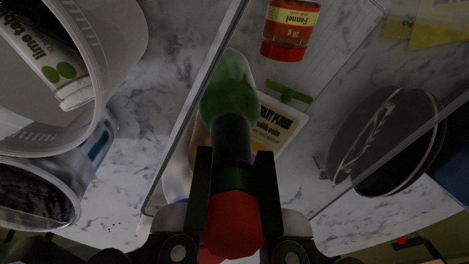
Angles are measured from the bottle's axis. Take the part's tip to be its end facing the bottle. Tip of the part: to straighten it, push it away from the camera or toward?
Toward
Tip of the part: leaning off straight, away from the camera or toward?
Away
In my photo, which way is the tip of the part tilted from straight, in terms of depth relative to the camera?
Away from the camera
